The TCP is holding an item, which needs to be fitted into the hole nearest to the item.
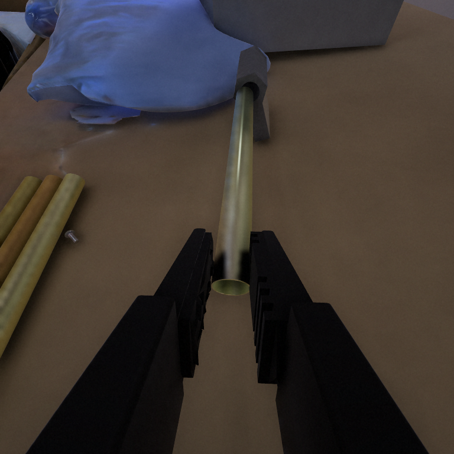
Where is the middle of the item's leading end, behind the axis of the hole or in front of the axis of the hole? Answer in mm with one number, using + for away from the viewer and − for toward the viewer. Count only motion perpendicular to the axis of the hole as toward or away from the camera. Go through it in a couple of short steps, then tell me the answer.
Leading end at [244, 96], hole at [249, 92]
Gap along the axis ≈ 2.3 mm
Pushed straight in, it lands at [244, 94]
Its miss has a component of 2.5 px away from the viewer
Scale that way ≈ 1.43 px/mm
Offset = 2.5 / 1.43 = 1.7 mm
Answer: 1.7
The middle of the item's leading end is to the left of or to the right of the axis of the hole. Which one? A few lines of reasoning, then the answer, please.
Leading end at [244, 96], hole at [249, 92]
Gap along the axis ≈ 2.3 mm
Pushed straight in, it lands at [244, 94]
Its miss has a component of 4.8 px to the left
Scale that way ≈ 1.34 px/mm
Offset = 4.8 / 1.34 = 3.6 mm
Answer: Left
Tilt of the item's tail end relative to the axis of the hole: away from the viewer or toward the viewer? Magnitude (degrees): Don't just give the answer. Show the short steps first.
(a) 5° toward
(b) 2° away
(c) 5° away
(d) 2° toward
If it were straight, the item would be seen about 25° from end-on
It's seen about 20° from end-on
Its tail end leans 25 - 20 = 5° toward the viewer, so its leading end points away from the viewer
Answer: a
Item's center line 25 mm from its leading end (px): [243, 111]
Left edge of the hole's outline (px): [240, 92]
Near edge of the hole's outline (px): [250, 81]
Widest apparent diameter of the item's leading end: 19 px
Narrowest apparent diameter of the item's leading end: 17 px
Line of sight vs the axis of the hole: 24°
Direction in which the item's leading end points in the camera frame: [0.08, -0.78, 0.62]
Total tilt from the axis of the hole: 4°
